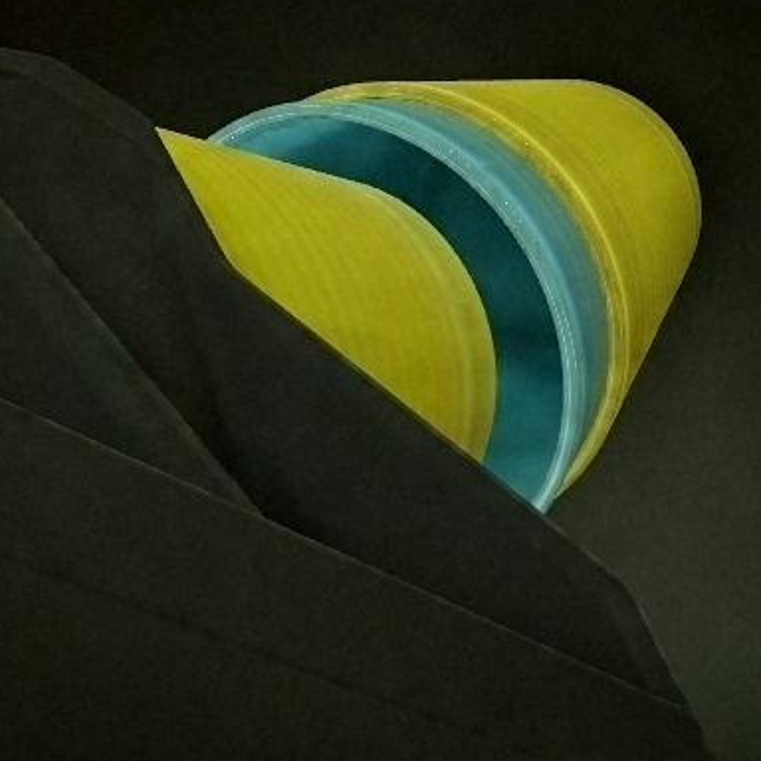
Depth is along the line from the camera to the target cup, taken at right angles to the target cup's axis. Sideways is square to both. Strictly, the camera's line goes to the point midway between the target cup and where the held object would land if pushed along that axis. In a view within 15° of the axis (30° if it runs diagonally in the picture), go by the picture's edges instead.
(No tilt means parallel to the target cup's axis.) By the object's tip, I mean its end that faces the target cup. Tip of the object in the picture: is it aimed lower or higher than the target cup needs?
lower

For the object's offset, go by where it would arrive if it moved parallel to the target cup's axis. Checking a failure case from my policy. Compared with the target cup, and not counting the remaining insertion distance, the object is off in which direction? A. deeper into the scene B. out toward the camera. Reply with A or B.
B

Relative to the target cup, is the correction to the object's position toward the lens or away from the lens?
Away from the lens

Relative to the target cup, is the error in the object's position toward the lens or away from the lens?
Toward the lens
